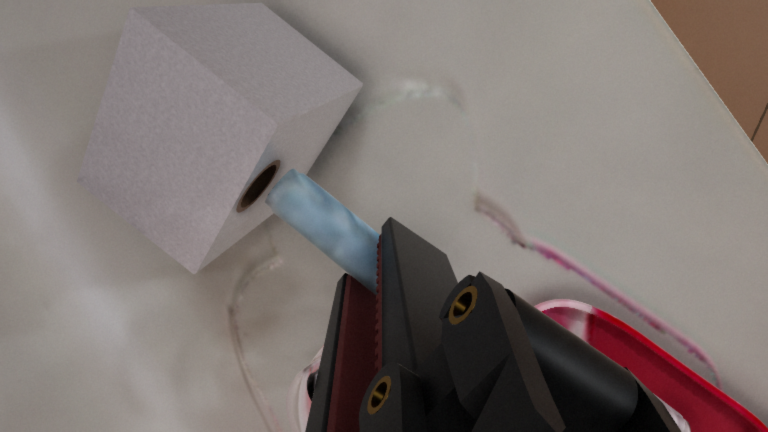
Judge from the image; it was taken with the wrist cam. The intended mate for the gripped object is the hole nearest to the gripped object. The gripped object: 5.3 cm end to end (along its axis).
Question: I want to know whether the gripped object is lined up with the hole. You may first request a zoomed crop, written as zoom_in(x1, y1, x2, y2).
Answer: zoom_in(190, 110, 370, 290)
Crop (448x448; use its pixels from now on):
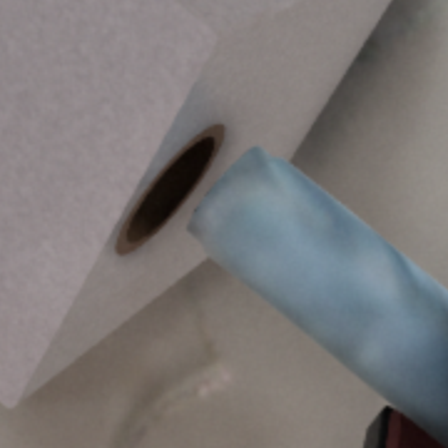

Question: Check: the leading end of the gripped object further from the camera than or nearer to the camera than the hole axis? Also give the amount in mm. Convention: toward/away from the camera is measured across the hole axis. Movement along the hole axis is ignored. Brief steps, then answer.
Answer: Leading end at [220, 186], hole at [171, 190]
Gap along the axis ≈ 4.1 mm
Pushed straight in, it lands at [194, 165]
Its miss has a component of 2.1 px further from the camera
Scale that way ≈ 1.88 px/mm
Offset = 2.1 / 1.88 = 1.1 mm
So: further, 1.1 mm

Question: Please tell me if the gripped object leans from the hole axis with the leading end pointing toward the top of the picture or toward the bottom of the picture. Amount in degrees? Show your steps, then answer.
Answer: Leading end at [220, 186]
30 mm back along its center line: [406, 336]
If it were straight, that would be at [407, 335]
The difference has a component of 1.5 px toward the bottom of the picture
At about 7.99 px/mm, that's 1.5 / 7.99 = 0.2 mm
Its back end leans asin(0.2 / 30) = 0° that way
So: 0°
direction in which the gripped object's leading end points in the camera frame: [-0.78, -0.63, -0.01]
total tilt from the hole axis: 1°
